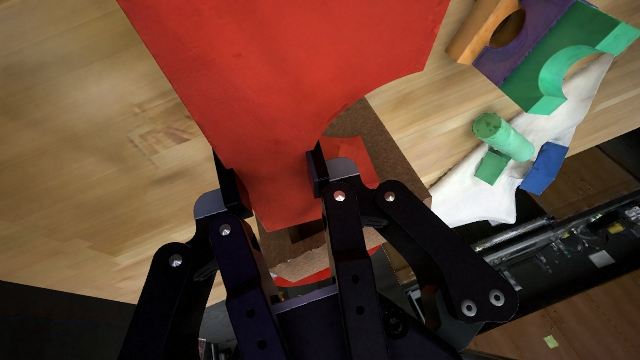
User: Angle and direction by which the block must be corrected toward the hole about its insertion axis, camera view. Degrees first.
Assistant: 4° counterclockwise

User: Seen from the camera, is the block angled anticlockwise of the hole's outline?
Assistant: No

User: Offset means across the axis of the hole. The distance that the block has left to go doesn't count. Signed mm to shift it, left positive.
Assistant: -9.2 mm

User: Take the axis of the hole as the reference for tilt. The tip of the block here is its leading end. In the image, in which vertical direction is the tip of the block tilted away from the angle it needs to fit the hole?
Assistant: Up

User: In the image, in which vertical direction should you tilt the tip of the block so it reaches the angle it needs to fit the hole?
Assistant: Down

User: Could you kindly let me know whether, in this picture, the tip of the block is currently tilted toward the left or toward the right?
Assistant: The tip is tilted toward the left.
